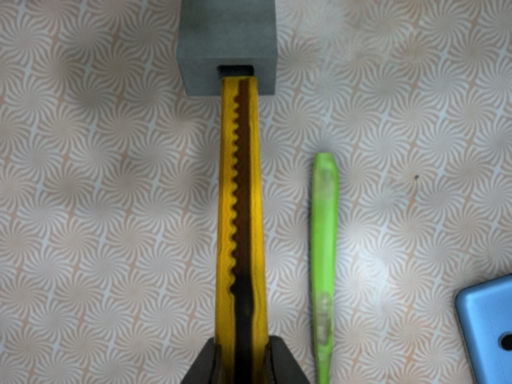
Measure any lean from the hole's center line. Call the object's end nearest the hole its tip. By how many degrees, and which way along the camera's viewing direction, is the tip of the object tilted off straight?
7.2° away from the camera
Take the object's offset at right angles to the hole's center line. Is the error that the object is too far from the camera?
Yes
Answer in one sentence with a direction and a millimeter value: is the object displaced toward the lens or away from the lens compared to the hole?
It is displaced 2.0 mm away from the lens.
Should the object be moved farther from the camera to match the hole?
No
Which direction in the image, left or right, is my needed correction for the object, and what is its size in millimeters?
Left, 1.6 mm
